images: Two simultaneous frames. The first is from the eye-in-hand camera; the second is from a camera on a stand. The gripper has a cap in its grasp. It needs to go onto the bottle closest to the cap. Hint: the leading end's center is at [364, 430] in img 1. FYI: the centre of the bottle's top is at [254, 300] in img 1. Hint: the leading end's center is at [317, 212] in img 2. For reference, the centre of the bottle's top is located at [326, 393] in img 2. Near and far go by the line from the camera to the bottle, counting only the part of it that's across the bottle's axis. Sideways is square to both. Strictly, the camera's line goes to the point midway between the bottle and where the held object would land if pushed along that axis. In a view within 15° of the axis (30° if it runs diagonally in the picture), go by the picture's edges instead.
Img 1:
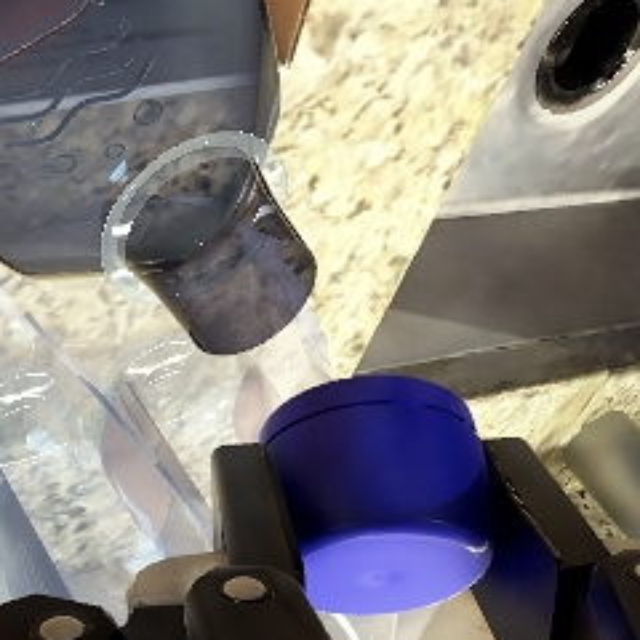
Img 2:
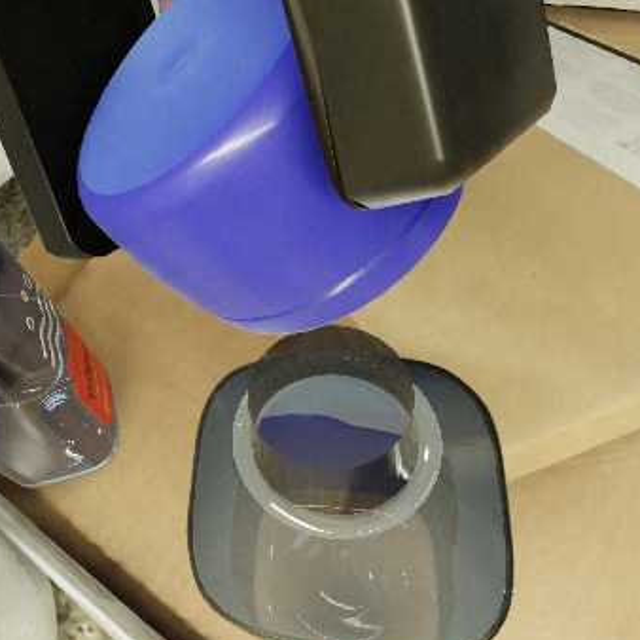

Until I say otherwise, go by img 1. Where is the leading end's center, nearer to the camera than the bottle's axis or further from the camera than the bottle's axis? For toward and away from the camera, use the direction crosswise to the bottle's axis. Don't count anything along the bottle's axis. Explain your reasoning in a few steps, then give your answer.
Img 1: leading end at [364, 430], bottle at [254, 300]
Img 2: leading end at [317, 212], bottle at [326, 393]
Let g be the gap along the axis, d the offset away from img 1's camera, and s the offset to the right in img 1
s ≈ 1.3 mm
In img 1 it looks 23.0 mm out along the axis: 0.82 g + 0.57 d = 23.0
In img 2 it looks 18.6 mm out along the axis: 0.41 g - 0.9 d + 0.12 s = 18.6
Solving: g = 32.1 mm, d = -5.9 mm
Final answer: nearer
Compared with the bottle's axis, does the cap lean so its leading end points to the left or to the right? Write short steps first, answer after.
Leading end at [364, 430]
20 mm back along its center line: [379, 564]
If it were straight, that would be at [448, 541]
The difference has a component of 69.2 px to the left
At about 7.83 px/mm, that's 69.2 / 7.83 = 8.8 mm
Its rear end leans asin(8.8 / 20) = 26° that way, so its leading end points to the right
Final answer: right
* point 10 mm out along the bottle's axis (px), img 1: [287, 344]
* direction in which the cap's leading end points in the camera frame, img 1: [-0.04, -0.89, 0.46]
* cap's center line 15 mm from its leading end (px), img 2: [230, 118]
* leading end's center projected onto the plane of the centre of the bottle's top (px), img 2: [327, 356]
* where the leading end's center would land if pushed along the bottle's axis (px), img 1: [247, 277]
